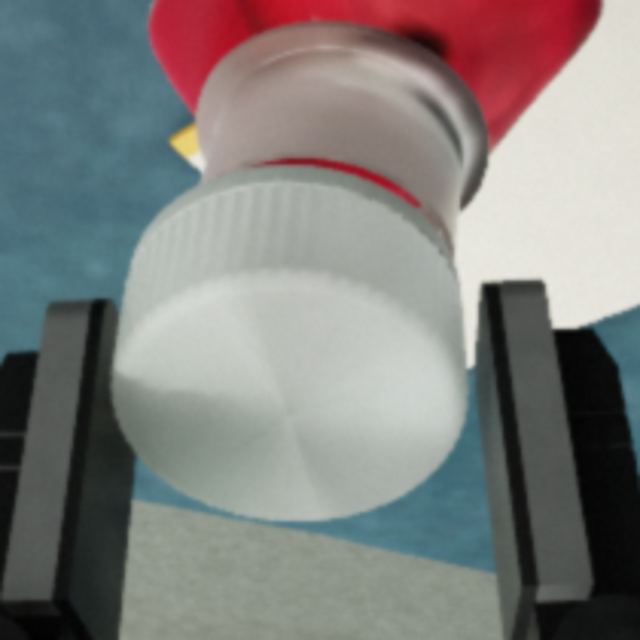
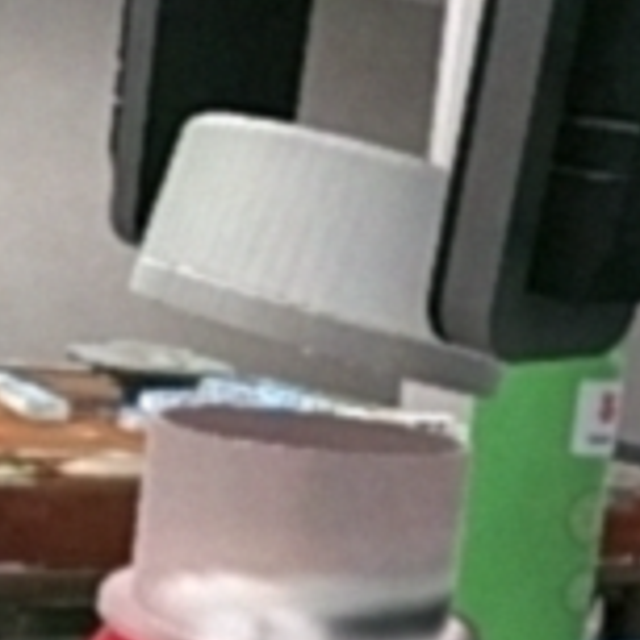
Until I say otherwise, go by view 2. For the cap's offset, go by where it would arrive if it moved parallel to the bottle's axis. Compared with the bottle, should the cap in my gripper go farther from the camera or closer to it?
It should go closer to the camera.
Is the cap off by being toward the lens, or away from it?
Away from the lens, 2 mm.
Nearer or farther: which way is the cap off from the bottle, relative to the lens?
Farther
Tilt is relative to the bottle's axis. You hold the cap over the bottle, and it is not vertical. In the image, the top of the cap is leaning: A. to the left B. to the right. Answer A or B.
B
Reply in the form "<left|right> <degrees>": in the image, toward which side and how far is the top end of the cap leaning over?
right 11
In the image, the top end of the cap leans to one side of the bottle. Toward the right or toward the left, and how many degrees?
Toward the right, 11°
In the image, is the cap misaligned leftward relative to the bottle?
Yes
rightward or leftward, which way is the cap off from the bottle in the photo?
leftward
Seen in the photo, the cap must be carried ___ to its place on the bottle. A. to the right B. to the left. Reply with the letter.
A
